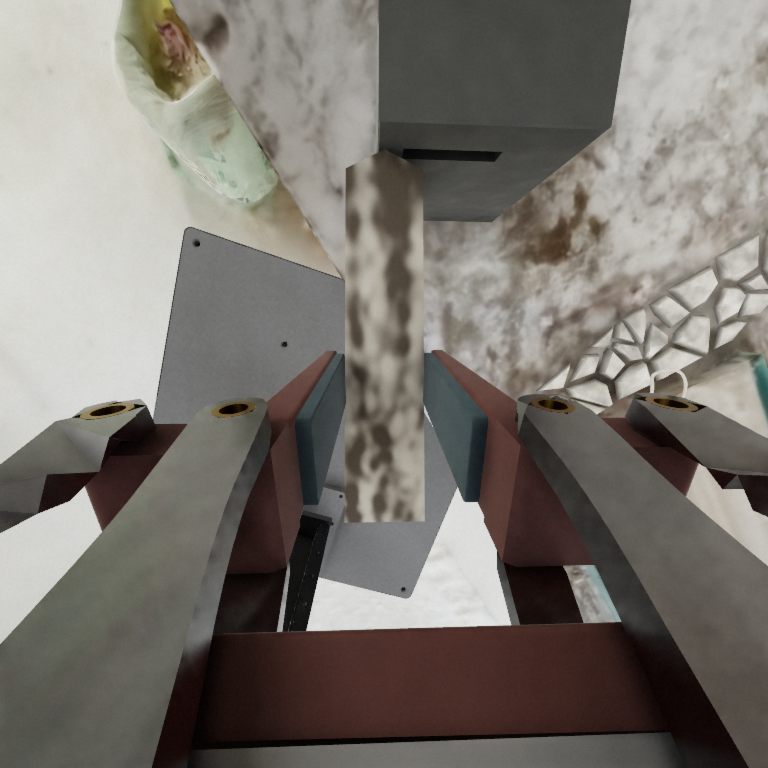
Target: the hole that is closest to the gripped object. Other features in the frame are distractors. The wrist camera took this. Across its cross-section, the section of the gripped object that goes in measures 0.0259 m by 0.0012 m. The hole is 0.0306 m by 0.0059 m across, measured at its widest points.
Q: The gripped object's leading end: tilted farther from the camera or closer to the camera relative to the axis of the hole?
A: Closer
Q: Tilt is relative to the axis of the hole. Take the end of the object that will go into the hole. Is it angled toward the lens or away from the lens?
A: Toward the lens
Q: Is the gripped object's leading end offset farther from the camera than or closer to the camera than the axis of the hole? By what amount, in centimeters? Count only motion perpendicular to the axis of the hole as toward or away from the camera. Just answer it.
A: Closer, 0.5 cm
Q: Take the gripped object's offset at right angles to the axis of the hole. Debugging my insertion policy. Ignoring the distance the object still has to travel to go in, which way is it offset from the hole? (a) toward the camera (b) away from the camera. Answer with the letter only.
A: a
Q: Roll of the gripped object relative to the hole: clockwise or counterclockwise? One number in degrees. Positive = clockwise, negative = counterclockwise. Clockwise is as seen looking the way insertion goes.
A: -1
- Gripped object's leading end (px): x=384, y=150
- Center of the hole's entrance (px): x=450, y=155
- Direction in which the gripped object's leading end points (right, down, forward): [0.00, -0.95, -0.30]
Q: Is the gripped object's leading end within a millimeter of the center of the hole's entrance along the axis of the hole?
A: Yes
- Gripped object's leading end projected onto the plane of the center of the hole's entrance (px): x=384, y=149
